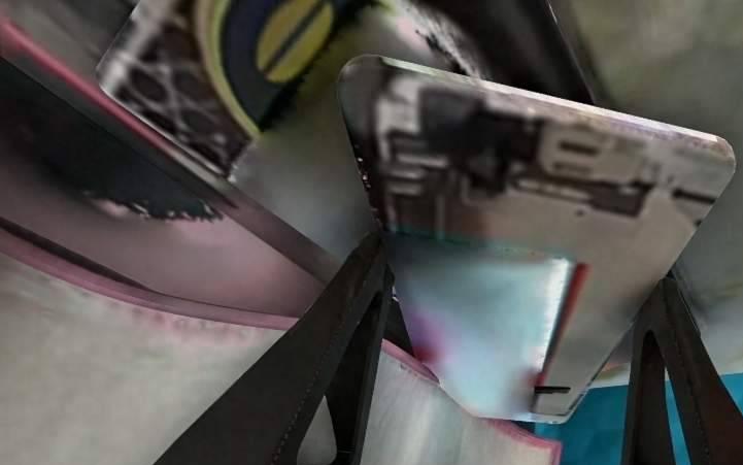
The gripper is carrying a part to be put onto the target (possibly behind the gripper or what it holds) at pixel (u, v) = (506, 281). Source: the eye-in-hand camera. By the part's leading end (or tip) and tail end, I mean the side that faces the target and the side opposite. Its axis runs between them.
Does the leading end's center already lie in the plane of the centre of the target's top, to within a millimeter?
No
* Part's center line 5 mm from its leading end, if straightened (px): (506, 339)
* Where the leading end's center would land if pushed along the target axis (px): (510, 294)
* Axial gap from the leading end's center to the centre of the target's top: 14 mm

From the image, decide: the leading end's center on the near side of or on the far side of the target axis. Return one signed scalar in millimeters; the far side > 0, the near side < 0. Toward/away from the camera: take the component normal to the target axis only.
8

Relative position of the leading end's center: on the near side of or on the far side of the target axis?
Far side
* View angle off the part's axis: 57°
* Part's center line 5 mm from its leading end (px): (506, 339)

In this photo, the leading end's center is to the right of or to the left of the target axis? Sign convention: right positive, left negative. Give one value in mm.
2

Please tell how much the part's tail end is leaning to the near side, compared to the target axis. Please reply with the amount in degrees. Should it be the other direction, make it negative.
4

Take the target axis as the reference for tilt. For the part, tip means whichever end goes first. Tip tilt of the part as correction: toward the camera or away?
As correction, the tip should be tilted 4° toward the camera.

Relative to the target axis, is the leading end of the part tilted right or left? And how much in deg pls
Right, 1°

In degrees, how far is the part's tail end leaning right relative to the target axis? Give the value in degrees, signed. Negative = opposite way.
-1
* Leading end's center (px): (507, 326)
